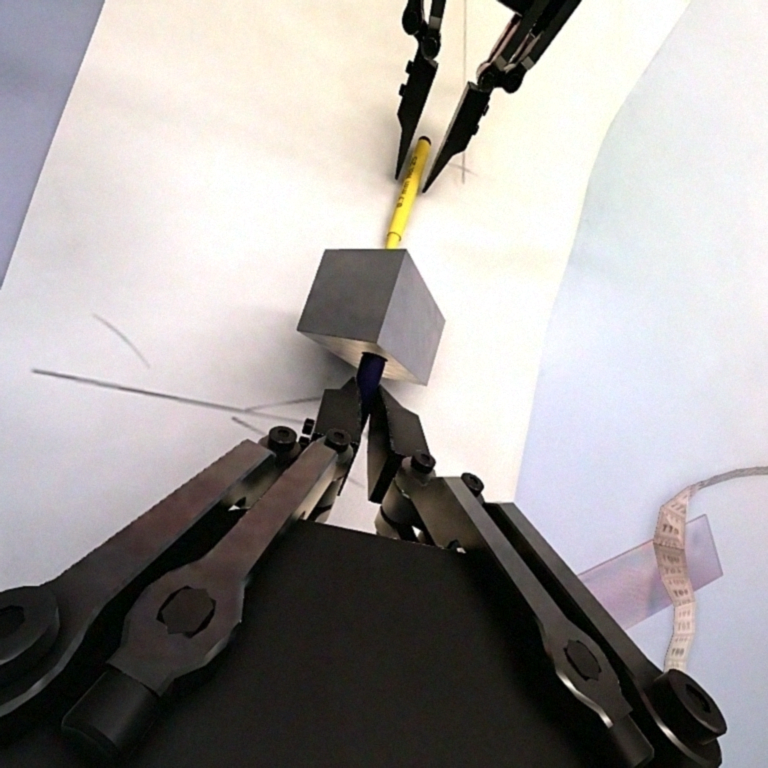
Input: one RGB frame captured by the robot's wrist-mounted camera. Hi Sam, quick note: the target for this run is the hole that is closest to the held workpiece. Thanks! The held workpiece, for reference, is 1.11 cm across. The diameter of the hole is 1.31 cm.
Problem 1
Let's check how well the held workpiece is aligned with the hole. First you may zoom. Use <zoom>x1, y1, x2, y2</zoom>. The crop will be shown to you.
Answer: <zoom>320, 310, 420, 410</zoom>
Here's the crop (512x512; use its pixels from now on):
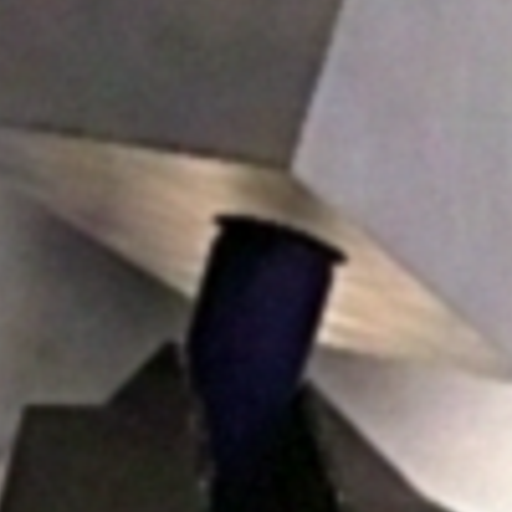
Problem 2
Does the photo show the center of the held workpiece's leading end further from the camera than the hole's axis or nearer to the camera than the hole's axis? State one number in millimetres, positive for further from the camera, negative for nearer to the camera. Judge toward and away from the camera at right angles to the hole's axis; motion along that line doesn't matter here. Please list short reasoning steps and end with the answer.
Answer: Leading end at (277, 247), hole at (279, 240)
Gap along the axis ≈ 2.4 mm
Pushed straight in, it lands at (285, 222)
Its miss has a component of 18.7 px nearer to the camera
Scale that way ≈ 2.46 px/mm
Offset = 18.7 / 2.46 = 7.6 mm
So: -7.6
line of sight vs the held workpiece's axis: 78 degrees
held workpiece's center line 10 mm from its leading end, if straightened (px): (243, 355)
